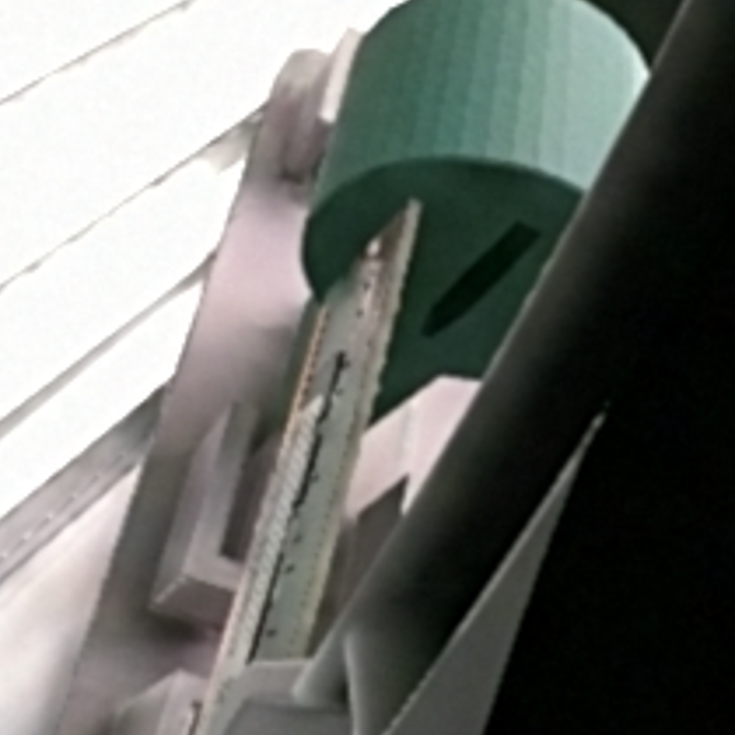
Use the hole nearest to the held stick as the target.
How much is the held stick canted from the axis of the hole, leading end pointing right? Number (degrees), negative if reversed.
2
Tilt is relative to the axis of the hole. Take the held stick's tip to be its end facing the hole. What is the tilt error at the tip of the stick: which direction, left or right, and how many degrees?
Right, 2°
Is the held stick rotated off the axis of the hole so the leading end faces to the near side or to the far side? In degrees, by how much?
near side, 6 deg
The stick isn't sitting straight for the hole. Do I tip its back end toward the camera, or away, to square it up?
Toward
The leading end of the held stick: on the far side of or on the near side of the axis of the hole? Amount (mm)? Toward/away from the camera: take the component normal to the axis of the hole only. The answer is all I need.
near side, 6 mm
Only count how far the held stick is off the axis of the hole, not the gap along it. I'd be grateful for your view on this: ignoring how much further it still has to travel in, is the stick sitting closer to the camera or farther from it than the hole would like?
closer
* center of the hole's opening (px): (473, 285)
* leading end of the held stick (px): (369, 251)
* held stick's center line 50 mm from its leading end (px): (277, 582)
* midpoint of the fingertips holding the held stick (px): (256, 702)
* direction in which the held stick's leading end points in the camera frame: [0.27, -0.81, 0.52]
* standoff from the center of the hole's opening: 2 mm
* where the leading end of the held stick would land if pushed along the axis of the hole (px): (372, 238)
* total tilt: 6 deg
